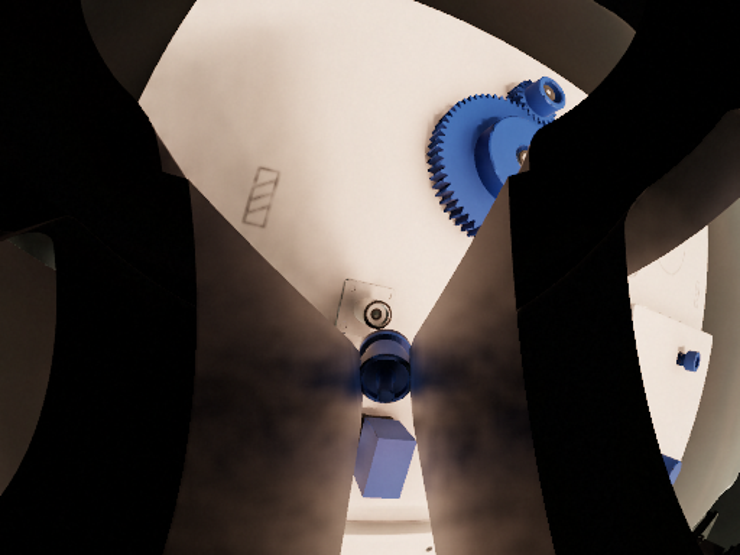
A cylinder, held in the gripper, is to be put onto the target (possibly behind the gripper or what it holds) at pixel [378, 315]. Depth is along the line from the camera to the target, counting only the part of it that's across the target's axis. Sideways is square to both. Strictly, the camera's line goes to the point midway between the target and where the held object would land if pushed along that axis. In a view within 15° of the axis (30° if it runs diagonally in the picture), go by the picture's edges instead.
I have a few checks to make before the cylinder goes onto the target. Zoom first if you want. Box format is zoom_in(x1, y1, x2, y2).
zoom_in(330, 260, 480, 410)
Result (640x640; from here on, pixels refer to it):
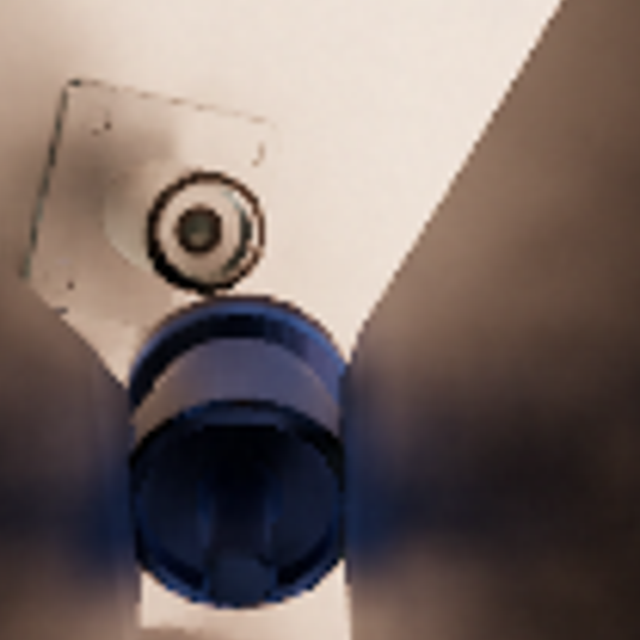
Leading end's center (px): (238, 395)
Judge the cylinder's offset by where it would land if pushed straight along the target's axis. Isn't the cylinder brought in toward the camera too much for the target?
No
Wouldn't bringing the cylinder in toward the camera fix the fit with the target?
Yes
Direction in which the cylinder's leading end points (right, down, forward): [0.04, -0.21, 0.98]
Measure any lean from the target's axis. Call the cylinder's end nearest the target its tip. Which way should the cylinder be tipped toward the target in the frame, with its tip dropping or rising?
dropping
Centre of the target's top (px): (208, 233)
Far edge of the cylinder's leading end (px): (331, 450)
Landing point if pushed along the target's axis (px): (216, 379)
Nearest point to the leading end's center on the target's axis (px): (229, 242)
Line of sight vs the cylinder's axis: 25°
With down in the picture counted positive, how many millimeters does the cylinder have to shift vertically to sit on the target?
-8 mm
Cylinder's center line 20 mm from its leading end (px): (239, 556)
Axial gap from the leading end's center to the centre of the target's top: 5 mm
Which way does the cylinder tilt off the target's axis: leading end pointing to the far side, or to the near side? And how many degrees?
Far side, 8°
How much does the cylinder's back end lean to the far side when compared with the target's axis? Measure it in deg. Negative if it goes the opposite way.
-8
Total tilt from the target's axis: 20°
